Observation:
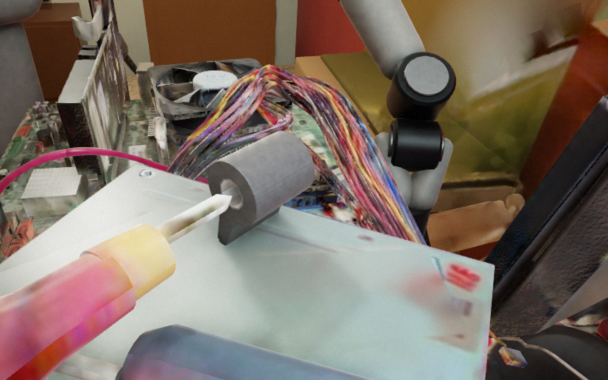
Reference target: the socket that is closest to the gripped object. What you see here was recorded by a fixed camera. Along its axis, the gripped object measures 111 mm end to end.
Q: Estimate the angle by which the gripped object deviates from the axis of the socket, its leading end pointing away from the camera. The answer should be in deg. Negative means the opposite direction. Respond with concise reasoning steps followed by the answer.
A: If it were straight, the gripped object would be seen about 58° from end-on
It's seen about 51° from end-on
Its tail end leans 58 - 51 = 7° towards the camera, so its leading end points away from the camera
Final answer: 7
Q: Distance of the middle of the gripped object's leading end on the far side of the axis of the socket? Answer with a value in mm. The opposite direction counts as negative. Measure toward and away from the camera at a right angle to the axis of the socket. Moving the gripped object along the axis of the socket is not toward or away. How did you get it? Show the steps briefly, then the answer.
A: Leading end at [232, 196], socket at [231, 194]
Gap along the axis ≈ 1.9 mm
Pushed straight in, it lands at [237, 193]
Its miss has a component of 5.5 px towards the camera
Scale that way ≈ 1.78 px/mm
Offset = 5.5 / 1.78 = 3.1 mm
Final answer: -3.1
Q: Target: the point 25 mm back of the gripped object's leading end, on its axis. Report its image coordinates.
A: [166, 233]
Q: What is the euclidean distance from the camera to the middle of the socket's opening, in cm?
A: 14.4 cm
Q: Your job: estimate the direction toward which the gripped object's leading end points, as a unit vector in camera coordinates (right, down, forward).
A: [0.57, -0.38, 0.73]
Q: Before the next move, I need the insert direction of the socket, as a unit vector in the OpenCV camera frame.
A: [0.65, -0.41, 0.64]
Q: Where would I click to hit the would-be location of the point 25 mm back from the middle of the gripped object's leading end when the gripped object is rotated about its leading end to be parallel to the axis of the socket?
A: [161, 235]
